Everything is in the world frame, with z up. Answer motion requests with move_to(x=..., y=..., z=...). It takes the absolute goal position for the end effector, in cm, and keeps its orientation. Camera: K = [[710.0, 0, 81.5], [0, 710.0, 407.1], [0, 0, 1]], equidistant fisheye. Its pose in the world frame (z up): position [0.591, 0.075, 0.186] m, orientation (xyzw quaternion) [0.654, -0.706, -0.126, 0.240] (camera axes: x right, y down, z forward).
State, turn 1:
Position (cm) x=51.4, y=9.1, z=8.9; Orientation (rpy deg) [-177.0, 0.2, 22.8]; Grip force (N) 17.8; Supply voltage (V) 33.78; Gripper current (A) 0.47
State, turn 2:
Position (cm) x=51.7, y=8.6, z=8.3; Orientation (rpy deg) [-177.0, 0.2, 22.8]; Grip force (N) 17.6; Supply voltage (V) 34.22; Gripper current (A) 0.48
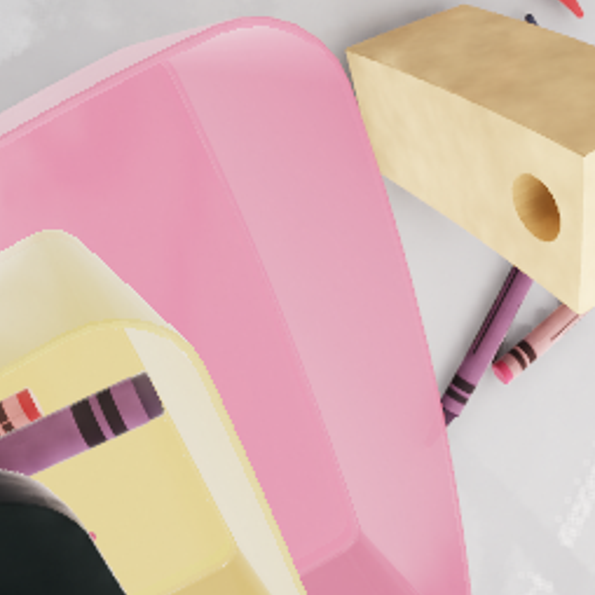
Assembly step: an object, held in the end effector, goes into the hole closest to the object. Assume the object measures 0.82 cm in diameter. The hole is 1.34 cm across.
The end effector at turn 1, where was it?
x=51.4, y=9.1, z=8.9
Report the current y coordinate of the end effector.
8.6
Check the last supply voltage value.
34.22 V
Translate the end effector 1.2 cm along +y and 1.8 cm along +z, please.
move_to(x=51.7, y=9.8, z=10.1)
